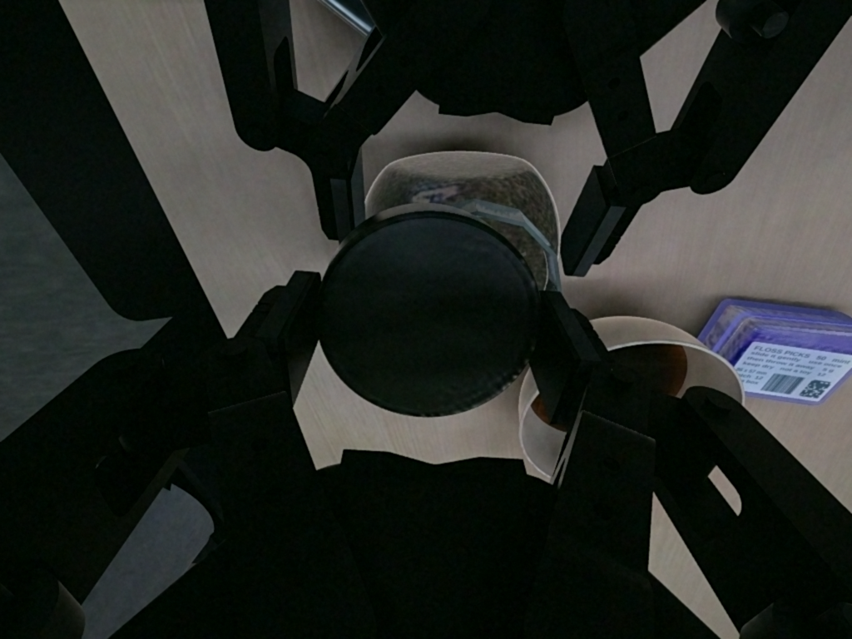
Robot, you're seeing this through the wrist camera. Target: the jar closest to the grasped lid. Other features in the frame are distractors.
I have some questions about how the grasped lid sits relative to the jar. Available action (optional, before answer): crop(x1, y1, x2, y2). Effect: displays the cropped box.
crop(190, 50, 710, 570)
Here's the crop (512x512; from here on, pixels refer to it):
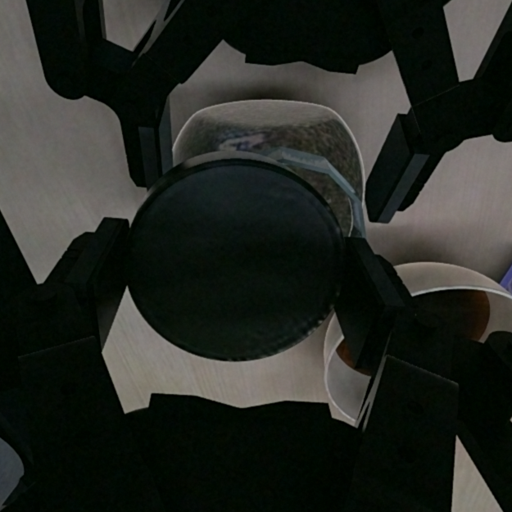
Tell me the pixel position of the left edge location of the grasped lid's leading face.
(132, 259)
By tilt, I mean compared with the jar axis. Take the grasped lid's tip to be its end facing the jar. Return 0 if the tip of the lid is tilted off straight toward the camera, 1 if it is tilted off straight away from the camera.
1
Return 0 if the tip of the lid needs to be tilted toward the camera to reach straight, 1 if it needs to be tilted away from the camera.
0
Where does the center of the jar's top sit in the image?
(280, 243)
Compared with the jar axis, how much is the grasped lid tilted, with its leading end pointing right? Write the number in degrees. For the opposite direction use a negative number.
-3
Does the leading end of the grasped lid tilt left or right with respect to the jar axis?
left
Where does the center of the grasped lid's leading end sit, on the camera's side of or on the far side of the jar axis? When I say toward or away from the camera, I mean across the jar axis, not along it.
camera's side
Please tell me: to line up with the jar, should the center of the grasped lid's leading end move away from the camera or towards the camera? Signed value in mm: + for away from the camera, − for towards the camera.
2.3
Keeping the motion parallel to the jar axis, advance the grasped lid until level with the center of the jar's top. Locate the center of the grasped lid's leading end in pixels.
(231, 240)
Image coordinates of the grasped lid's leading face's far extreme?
(238, 334)
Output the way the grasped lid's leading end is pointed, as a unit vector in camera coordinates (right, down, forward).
[-0.01, -0.42, 0.91]
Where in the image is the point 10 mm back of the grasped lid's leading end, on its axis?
(231, 264)
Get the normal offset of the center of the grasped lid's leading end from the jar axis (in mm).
17.5
